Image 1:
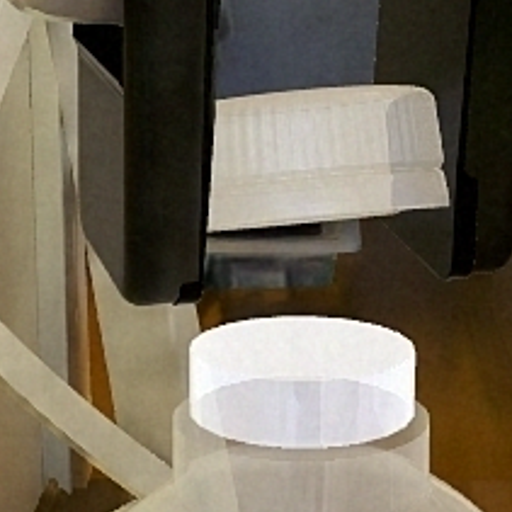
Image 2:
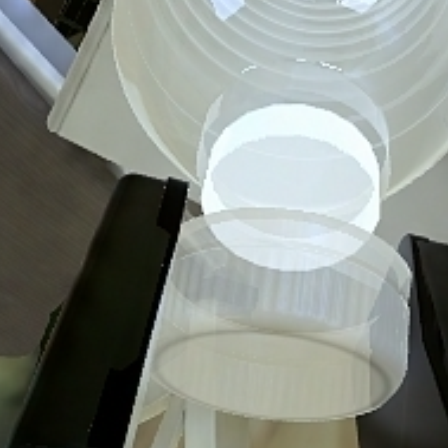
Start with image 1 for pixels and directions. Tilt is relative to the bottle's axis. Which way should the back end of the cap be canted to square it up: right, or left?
It should be canted right.

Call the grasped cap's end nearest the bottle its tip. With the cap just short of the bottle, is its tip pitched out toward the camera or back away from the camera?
Out toward the camera
